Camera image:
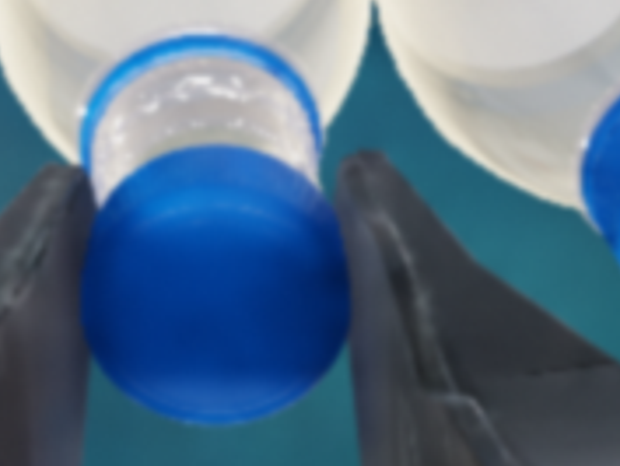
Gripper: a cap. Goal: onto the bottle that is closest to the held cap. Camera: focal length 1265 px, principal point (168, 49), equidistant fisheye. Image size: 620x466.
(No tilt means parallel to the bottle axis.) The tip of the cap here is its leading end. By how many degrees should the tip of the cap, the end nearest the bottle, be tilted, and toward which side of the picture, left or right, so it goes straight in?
3.8° to the left

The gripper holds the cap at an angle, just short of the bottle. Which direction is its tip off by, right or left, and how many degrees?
Right, 3.8 degrees

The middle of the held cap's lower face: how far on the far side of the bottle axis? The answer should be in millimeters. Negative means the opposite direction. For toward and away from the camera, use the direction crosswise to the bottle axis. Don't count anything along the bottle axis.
+5.3

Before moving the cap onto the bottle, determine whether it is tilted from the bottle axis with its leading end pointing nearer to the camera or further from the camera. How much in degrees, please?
further, 10.9°

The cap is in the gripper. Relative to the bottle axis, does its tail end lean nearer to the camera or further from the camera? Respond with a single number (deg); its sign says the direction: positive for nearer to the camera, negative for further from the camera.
+10.9

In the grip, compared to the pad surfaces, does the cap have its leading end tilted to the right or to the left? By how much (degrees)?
left, 1.0°
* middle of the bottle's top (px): (210, 207)
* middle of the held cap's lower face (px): (216, 264)
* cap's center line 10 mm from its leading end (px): (215, 305)
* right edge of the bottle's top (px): (315, 191)
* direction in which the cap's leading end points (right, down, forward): [0.03, -0.29, 0.96]
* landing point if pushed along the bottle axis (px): (212, 244)
